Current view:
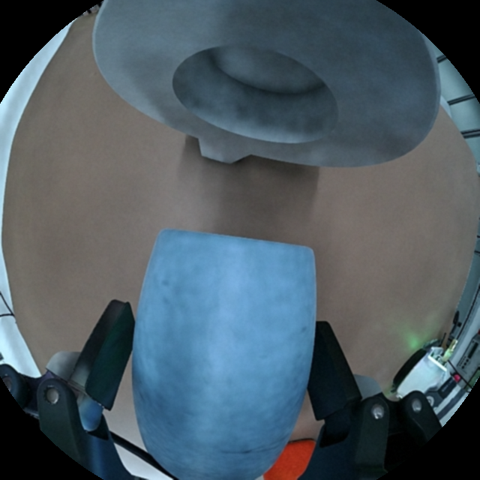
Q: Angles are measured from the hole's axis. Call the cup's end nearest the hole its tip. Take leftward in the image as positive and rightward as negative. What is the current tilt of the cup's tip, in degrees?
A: 7°
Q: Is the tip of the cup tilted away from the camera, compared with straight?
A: Yes
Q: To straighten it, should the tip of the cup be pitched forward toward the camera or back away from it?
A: The tip should be pitched forward toward the camera.
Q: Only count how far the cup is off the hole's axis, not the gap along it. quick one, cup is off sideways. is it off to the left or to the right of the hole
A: to the right
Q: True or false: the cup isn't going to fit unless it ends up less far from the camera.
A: False
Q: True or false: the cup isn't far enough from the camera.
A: True
